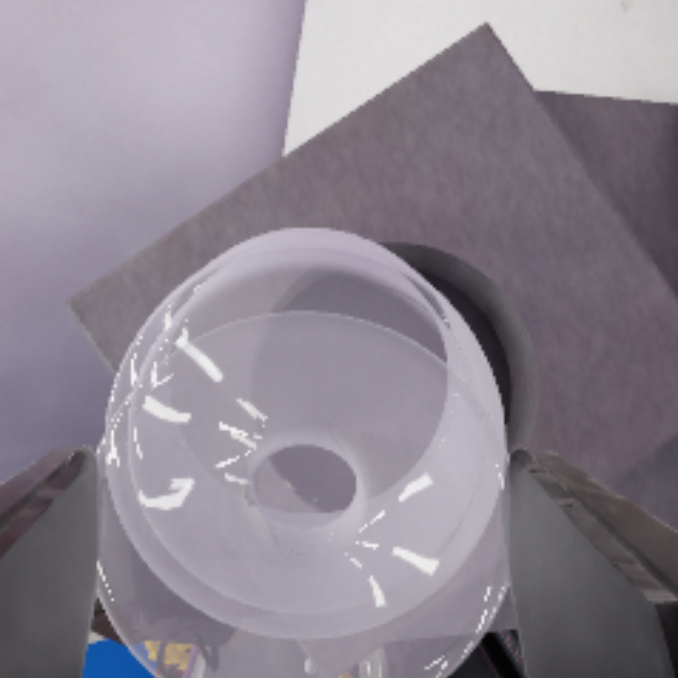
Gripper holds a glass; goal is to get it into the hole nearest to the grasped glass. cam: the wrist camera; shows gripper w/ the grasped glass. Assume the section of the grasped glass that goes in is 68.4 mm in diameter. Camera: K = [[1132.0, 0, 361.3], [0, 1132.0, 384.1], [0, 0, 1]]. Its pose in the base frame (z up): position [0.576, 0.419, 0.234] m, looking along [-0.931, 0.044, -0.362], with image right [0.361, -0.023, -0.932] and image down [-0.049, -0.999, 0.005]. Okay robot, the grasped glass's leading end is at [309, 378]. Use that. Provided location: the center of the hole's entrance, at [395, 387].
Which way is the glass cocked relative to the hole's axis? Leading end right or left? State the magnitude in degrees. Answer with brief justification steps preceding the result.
Leading end at [309, 378]
50 mm back along its center line: [307, 426]
If it were straight, that would be at [316, 364]
The difference has a component of 8.9 px left
At about 5.44 px/mm, that's 8.9 / 5.44 = 1.6 mm
Its back end leans asin(1.6 / 50) = 2° that way, so its leading end points right
Final answer: right, 2°

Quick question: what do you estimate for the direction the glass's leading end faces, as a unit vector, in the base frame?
[-0.92, 0.22, -0.32]

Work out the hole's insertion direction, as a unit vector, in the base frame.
[-0.96, 0.00, -0.29]

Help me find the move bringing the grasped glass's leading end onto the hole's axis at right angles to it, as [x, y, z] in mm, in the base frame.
[6.6, -1.2, -21.6]

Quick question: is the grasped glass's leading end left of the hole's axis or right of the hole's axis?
left

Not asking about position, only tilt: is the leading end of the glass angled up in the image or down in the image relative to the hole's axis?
up
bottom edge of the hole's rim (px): [395, 533]
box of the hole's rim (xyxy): [250, 243, 538, 532]
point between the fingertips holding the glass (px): [306, 439]
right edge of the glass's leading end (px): [458, 380]
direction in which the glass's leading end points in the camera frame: [-0.04, -0.18, 0.98]
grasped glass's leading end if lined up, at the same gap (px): [407, 382]
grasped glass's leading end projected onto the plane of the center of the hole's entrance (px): [306, 384]
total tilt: 13°
